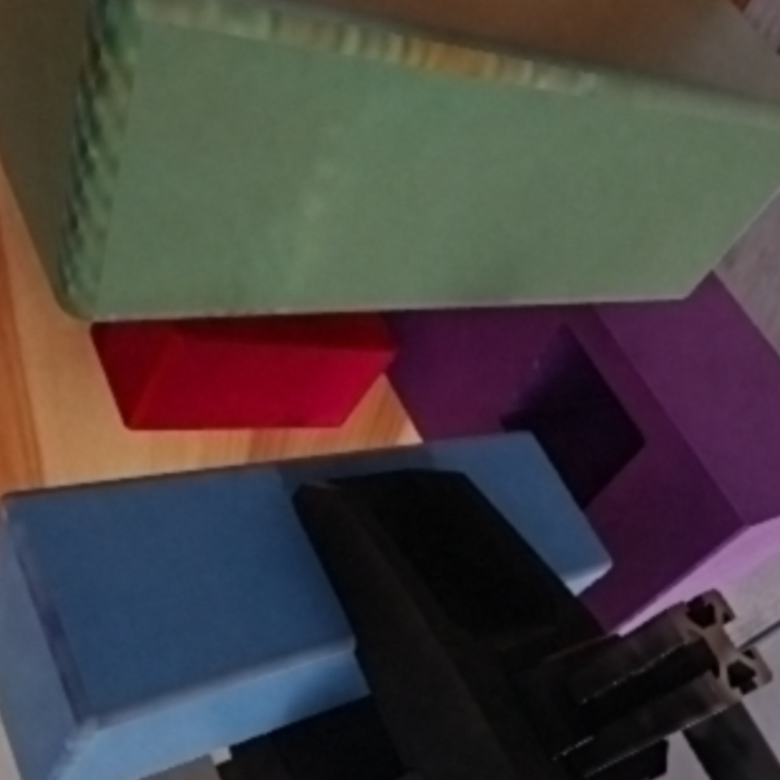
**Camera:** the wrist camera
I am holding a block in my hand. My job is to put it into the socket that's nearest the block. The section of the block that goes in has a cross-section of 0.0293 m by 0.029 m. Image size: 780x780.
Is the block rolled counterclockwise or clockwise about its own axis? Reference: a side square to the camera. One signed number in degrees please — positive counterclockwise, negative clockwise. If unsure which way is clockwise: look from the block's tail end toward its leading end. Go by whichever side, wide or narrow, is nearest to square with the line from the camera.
+22
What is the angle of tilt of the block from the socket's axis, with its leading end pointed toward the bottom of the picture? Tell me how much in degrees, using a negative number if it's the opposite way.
+2
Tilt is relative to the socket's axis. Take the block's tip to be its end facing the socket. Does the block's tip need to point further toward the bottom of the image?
No
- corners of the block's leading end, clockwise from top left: (532, 426), (619, 563), (519, 641), (448, 516)
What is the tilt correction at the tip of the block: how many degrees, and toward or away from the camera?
9° toward the camera
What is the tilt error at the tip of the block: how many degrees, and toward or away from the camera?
9° away from the camera
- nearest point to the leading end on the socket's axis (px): (488, 444)
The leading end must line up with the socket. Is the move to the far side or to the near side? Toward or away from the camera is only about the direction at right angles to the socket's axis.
far side
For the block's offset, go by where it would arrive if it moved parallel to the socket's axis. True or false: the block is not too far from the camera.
True
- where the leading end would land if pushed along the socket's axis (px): (600, 515)
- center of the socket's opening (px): (564, 428)
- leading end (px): (525, 537)
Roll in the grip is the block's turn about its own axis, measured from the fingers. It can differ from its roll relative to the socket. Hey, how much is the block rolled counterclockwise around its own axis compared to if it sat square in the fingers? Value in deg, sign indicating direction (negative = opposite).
+2
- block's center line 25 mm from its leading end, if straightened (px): (413, 570)
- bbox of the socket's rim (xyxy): [496, 319, 647, 529]
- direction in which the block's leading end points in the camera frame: [0.74, -0.15, 0.66]
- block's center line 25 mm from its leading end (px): (425, 562)
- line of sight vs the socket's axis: 47 degrees
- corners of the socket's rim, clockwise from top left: (564, 319), (647, 442), (564, 529), (496, 417)
